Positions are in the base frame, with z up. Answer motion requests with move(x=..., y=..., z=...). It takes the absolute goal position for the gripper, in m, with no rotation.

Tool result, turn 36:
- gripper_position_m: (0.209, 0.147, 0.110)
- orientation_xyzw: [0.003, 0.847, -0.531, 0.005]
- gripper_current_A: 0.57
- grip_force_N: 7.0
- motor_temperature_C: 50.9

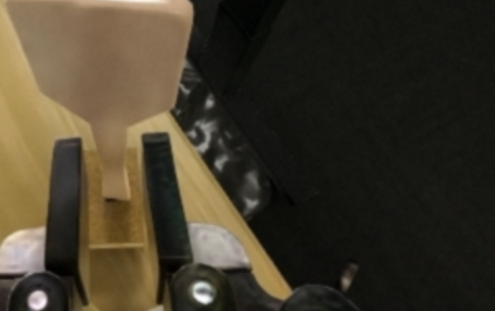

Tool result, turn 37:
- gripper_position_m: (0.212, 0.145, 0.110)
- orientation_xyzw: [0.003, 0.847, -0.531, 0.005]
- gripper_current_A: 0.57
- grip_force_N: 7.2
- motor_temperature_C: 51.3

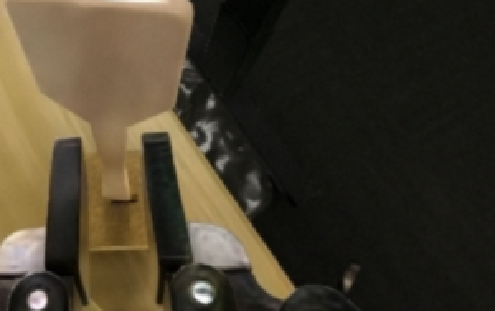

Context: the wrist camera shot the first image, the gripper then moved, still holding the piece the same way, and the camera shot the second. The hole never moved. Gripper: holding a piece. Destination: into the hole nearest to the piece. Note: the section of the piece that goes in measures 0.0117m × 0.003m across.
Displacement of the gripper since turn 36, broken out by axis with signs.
(0.003, -0.002, 0.000)
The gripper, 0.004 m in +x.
move(x=0.216, y=0.145, z=0.110)
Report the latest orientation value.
[0.003, 0.847, -0.531, 0.005]
